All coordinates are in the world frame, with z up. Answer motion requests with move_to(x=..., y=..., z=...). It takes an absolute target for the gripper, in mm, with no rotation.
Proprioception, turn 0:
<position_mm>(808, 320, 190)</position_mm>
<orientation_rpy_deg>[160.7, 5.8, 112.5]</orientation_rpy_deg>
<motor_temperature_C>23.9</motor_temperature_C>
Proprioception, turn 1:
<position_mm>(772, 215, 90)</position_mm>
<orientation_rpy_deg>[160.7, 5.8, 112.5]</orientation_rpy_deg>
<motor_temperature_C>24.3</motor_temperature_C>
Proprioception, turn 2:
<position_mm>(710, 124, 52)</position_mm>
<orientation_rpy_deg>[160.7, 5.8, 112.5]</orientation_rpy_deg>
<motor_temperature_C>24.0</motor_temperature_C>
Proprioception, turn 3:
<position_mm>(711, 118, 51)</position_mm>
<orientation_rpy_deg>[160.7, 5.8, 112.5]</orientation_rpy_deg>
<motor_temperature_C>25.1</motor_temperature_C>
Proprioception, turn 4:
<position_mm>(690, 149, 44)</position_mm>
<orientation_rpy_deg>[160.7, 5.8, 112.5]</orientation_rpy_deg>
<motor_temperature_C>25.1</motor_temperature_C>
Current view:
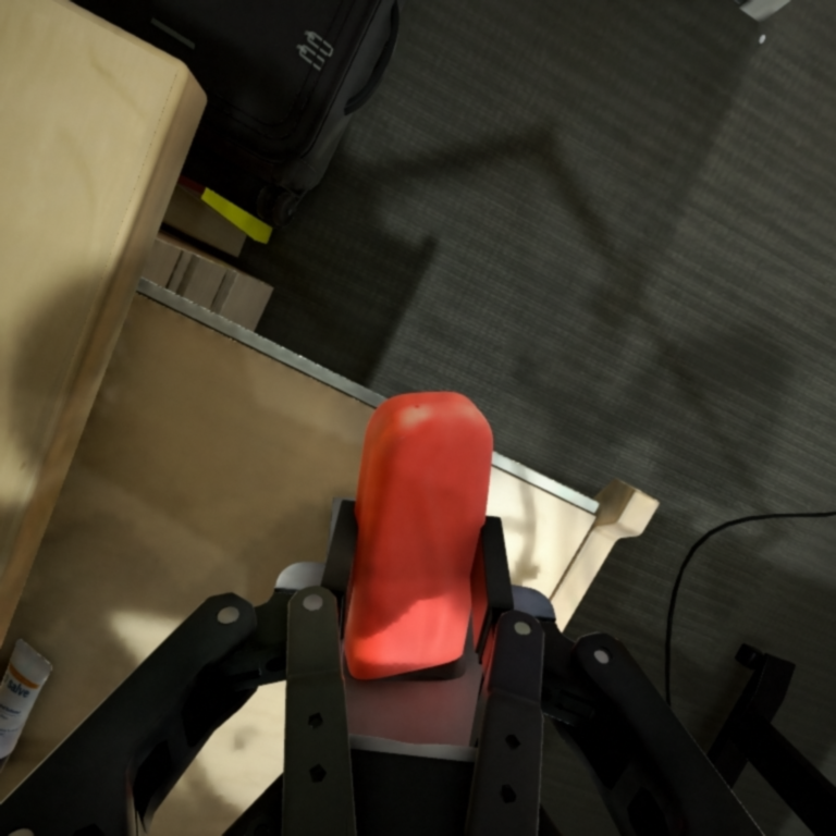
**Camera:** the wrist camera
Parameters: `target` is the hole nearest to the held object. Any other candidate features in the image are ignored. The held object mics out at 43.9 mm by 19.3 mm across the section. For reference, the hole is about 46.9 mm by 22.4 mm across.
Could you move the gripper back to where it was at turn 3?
move_to(x=711, y=118, z=51)
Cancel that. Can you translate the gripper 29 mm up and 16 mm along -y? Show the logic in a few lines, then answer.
Now at (690, 149, 44)
Move by (0, -16, 29)
x: 690 + 0 = 690
y: 149 - 16 = 133
z: 44 + 29 = 73
So: move_to(x=690, y=133, z=73)
